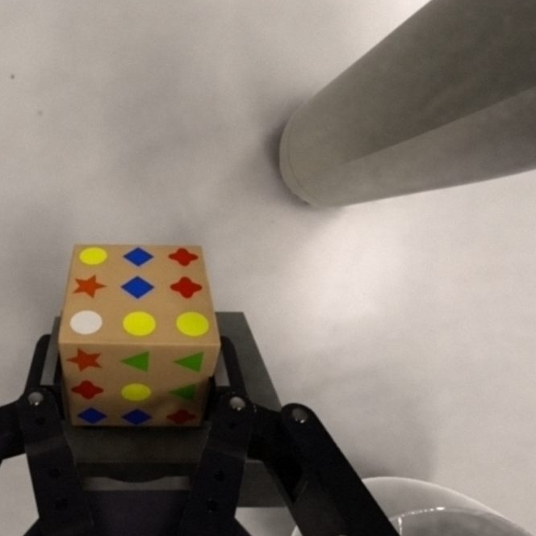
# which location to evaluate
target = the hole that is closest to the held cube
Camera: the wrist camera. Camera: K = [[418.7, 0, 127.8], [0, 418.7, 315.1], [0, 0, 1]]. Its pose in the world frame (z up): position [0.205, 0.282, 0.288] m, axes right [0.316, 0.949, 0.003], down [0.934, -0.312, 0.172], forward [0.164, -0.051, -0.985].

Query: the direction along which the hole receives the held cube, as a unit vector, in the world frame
[0.85, -0.30, -0.43]
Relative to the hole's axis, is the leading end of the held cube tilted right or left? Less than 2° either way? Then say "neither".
neither
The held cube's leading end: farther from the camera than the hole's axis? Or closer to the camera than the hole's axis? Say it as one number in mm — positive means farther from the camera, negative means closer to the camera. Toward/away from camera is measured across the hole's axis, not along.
-3
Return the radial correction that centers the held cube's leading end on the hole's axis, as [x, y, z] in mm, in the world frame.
[-0.1, 3.3, -2.4]
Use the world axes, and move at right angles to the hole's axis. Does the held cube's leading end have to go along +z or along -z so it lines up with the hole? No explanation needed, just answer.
-z
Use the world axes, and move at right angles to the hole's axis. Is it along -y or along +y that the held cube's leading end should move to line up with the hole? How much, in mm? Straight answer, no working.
3 mm +y
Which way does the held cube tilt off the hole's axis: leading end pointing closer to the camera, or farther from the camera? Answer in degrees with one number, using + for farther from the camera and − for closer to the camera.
11
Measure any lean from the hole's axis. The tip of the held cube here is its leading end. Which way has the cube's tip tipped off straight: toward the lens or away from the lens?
Away from the lens, by 11°.
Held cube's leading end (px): (135, 374)
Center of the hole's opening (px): (141, 382)
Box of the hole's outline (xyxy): [78, 344, 209, 430]
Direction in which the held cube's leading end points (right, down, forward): [0.00, 0.69, 0.72]
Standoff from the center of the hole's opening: 8 mm
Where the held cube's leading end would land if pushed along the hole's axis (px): (135, 386)
